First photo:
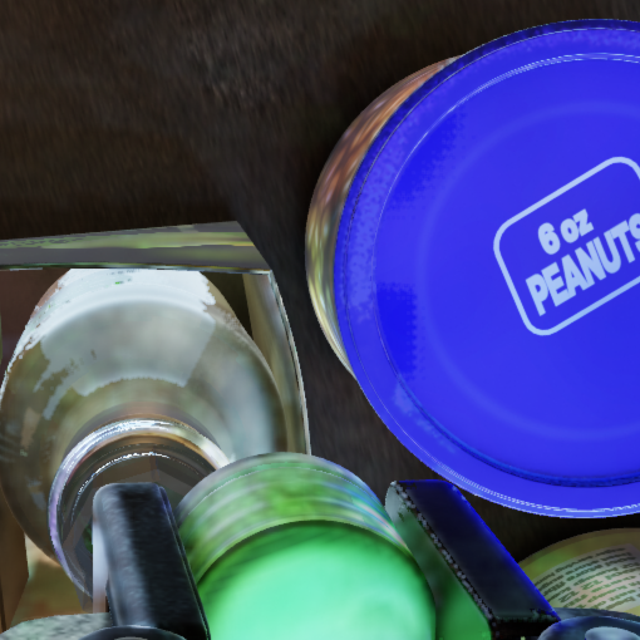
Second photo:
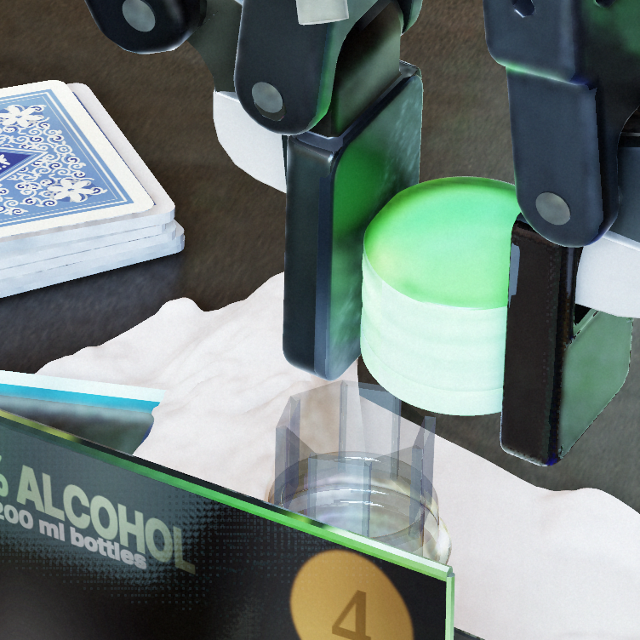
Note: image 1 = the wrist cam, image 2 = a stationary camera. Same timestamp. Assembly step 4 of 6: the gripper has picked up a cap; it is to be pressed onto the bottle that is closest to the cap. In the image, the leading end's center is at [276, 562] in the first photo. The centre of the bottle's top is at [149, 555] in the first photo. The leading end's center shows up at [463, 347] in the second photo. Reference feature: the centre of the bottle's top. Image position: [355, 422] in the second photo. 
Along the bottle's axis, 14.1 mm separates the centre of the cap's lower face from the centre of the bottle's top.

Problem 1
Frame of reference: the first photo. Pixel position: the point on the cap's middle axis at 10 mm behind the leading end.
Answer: [294, 605]

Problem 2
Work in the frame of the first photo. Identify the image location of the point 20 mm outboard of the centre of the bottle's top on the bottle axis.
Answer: [154, 608]

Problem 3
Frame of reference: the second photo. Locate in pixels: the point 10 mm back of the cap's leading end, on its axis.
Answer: [465, 286]

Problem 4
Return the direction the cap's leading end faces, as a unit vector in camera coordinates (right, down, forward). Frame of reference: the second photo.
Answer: [0.03, 0.76, 0.65]

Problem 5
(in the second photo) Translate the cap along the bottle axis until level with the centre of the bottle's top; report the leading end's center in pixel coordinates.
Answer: [458, 441]

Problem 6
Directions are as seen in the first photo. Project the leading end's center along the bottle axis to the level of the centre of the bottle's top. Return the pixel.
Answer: [263, 528]

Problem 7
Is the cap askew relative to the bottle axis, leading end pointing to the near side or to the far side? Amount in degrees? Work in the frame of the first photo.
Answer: Near side, 10°

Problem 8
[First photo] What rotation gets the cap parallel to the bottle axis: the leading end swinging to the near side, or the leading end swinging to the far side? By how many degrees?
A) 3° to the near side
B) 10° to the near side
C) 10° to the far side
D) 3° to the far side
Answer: C

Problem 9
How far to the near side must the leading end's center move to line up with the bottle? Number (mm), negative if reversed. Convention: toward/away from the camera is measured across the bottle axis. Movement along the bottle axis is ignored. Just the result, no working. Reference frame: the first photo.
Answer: -0.3

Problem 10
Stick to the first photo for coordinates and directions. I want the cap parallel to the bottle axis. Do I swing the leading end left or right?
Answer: Right

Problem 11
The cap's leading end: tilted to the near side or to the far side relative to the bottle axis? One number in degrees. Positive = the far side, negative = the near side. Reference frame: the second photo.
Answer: 10

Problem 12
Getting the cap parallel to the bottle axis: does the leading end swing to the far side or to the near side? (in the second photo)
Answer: Near side
